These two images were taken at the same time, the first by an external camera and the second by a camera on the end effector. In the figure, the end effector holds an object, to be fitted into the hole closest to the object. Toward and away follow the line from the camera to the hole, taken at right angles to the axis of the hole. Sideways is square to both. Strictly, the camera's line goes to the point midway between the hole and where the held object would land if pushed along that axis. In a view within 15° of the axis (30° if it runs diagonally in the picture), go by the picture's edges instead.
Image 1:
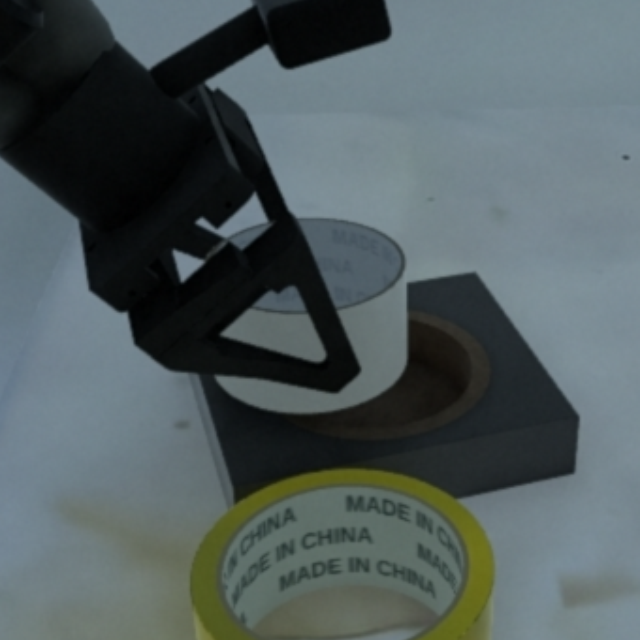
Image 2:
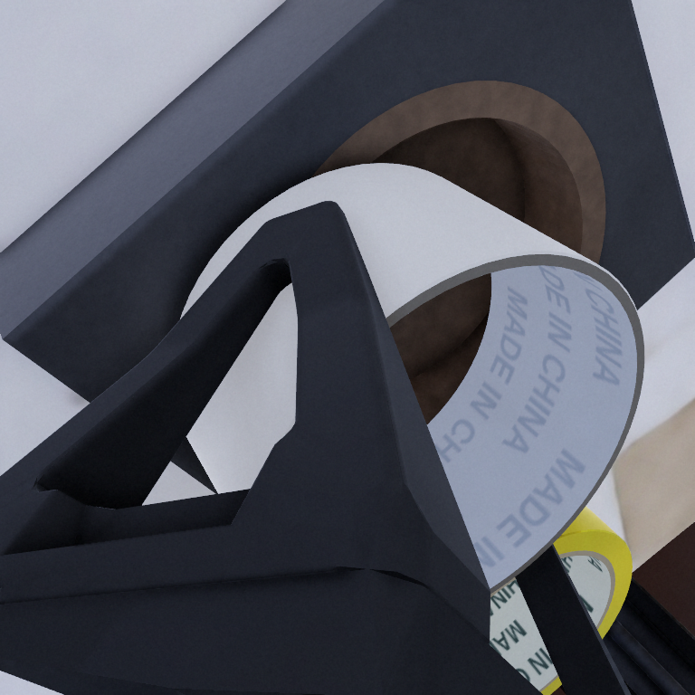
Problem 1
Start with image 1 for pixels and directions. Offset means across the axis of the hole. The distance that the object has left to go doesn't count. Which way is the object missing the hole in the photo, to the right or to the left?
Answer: It's missing it to the left.

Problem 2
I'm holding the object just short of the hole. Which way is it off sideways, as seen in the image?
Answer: Left.

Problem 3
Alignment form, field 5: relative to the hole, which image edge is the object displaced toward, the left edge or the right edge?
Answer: Left edge

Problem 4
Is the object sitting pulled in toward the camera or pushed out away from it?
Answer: Pushed out away from the camera, 5.7 mm.

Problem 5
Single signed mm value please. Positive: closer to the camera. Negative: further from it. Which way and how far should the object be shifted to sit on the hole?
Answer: 5.7
